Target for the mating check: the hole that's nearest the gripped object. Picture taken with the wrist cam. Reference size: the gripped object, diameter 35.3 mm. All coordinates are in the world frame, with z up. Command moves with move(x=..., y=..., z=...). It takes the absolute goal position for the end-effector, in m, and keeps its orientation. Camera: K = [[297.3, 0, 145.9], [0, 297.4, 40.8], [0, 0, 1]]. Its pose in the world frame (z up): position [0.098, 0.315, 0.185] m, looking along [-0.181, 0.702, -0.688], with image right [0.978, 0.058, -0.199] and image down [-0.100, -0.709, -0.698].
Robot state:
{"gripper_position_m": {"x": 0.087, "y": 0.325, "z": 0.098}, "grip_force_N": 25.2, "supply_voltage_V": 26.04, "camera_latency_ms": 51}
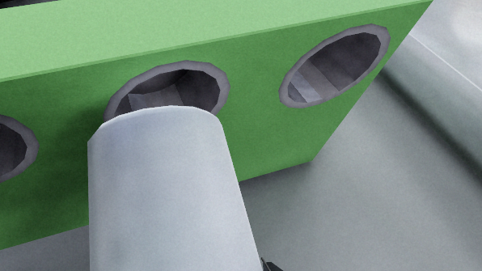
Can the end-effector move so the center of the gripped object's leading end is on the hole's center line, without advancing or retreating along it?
move(x=0.093, y=0.327, z=0.086)
